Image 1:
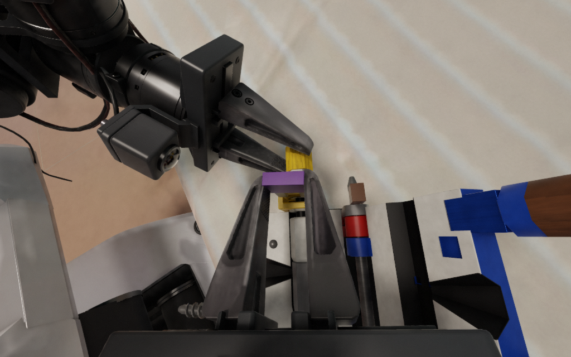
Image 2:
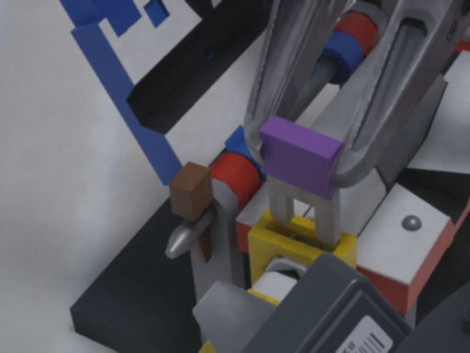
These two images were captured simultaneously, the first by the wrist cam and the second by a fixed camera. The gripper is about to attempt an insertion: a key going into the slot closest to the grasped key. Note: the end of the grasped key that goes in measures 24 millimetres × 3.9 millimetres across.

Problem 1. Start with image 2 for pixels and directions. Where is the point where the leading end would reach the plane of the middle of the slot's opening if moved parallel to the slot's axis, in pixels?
[305, 239]
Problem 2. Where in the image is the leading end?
[305, 232]
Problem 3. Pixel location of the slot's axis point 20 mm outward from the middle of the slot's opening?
[301, 188]
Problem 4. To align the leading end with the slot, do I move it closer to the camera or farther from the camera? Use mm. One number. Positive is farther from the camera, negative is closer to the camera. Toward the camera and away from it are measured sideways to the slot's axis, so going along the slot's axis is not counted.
2.5
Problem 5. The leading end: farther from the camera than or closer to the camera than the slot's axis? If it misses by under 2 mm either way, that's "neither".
Closer
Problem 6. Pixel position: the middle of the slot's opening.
[302, 234]
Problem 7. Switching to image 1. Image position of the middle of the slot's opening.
[298, 198]
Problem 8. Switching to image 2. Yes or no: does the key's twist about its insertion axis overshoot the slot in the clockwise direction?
Yes
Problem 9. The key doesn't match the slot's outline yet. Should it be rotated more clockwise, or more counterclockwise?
It should be rotated more counterclockwise.
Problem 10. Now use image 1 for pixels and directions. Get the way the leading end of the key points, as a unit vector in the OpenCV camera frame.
[0.21, 0.30, 0.93]
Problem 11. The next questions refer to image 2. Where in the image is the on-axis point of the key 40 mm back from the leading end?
[300, 142]
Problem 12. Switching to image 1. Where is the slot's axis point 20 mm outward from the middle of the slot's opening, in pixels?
[294, 193]
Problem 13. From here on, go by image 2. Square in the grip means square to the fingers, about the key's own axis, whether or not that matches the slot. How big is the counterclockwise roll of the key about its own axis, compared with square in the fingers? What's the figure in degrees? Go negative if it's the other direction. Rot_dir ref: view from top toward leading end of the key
-6
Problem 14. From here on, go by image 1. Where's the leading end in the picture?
[295, 195]
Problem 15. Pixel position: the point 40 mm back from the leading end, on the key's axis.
[283, 179]
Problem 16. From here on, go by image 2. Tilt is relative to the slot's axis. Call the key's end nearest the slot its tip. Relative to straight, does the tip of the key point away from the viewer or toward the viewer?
away
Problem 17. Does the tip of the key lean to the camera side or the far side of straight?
It leans to the far side, by 4°.
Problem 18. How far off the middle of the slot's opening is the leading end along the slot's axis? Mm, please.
3.4 mm
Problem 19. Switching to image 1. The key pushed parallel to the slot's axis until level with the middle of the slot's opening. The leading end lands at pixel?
[296, 196]
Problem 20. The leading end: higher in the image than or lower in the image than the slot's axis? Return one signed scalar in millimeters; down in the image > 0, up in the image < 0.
-1.7
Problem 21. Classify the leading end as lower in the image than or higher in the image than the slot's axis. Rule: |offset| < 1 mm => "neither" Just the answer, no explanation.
Higher
